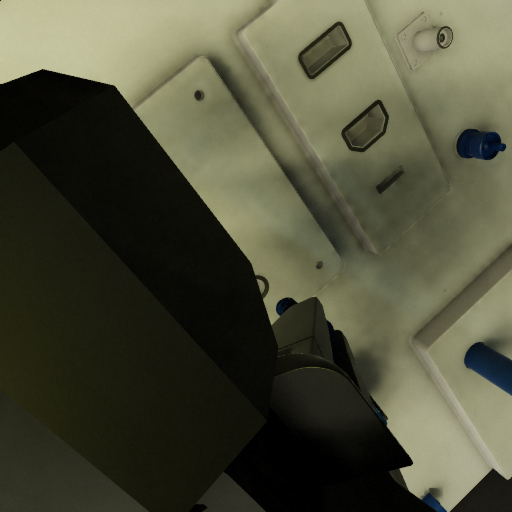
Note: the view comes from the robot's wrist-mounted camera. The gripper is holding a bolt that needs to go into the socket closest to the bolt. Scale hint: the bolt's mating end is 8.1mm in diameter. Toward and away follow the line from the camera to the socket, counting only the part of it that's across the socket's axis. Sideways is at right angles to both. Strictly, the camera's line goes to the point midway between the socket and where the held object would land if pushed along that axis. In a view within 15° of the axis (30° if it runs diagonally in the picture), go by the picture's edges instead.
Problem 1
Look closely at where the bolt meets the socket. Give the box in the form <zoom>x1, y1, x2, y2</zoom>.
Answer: <zoom>220, 240, 320, 340</zoom>
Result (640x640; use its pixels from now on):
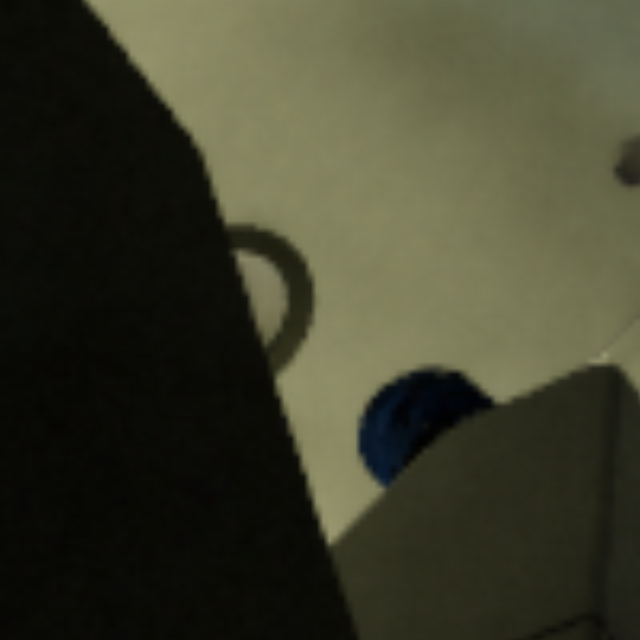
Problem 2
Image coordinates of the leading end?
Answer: x=420, y=428
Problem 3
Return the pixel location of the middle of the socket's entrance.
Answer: x=229, y=313
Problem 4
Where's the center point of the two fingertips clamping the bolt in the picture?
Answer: x=593, y=505
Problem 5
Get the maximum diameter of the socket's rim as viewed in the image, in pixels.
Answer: 131 px
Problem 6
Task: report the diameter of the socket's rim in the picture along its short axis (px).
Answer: 110 px
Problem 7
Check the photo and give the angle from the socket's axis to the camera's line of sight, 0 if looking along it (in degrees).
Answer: 31°
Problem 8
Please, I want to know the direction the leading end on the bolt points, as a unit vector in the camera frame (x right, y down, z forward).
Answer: [-0.30, -0.24, 0.92]
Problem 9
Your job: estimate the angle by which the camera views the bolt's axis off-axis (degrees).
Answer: 29°
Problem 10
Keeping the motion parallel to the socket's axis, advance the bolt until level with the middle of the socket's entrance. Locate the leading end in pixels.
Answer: x=238, y=260
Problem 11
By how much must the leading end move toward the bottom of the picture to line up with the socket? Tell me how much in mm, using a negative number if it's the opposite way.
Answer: 3
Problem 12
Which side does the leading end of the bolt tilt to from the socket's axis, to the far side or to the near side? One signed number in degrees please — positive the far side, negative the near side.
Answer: 6
